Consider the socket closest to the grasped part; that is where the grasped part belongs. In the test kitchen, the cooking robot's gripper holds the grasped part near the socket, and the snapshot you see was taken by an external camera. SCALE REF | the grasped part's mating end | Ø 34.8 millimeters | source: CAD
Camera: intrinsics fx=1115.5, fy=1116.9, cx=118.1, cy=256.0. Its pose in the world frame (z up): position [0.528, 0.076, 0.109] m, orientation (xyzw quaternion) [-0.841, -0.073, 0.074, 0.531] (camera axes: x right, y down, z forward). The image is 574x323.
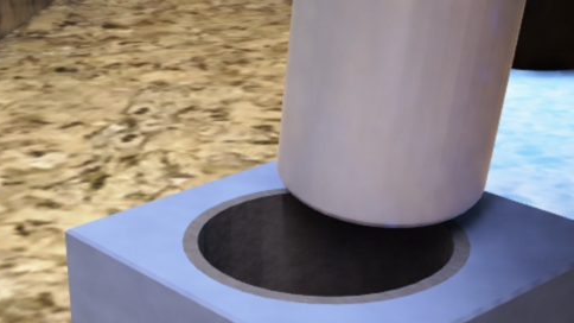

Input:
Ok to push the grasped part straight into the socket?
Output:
Not yet. Tilt the grasped part's tail end 4° to the left and 8° away from the viewer, pivoting on its lower end. Shift the grasped part 8 mm to the left and 13 mm toward the viewer. Then guide it straight in.

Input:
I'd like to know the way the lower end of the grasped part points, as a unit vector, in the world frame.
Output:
[-0.07, 0.14, -0.99]

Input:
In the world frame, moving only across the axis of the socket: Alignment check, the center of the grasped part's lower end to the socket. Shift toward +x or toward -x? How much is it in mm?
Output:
-x, 8 mm

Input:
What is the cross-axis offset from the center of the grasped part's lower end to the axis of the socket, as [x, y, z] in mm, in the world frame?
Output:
[-8.4, -13.4, 0.0]
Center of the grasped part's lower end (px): [378, 177]
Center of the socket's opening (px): [323, 238]
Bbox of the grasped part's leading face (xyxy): [276, 129, 483, 232]
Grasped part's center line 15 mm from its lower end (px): [390, 96]
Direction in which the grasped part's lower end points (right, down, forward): [0.01, 0.83, 0.56]
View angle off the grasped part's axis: 61°
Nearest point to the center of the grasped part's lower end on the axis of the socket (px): [324, 206]
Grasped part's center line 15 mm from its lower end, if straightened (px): [383, 90]
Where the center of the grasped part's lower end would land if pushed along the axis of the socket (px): [376, 208]
